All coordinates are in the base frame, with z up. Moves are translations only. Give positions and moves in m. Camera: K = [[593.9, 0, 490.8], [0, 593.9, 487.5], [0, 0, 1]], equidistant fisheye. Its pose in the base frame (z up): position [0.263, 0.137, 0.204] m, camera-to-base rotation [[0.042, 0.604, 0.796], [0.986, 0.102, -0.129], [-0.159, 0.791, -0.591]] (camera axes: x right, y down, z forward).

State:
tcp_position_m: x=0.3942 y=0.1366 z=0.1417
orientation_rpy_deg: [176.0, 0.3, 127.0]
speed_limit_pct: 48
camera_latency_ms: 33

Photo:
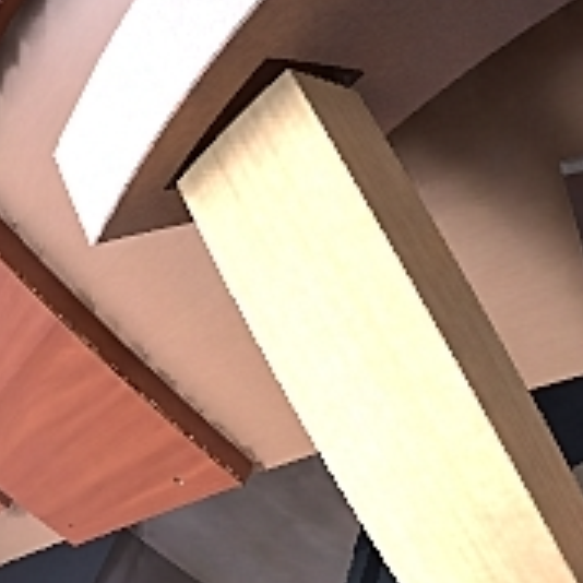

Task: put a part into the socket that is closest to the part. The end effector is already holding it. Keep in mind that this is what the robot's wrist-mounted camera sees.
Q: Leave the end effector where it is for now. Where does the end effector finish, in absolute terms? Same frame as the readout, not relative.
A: x=0.3942 y=0.1366 z=0.1417
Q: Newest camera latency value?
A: 33 ms
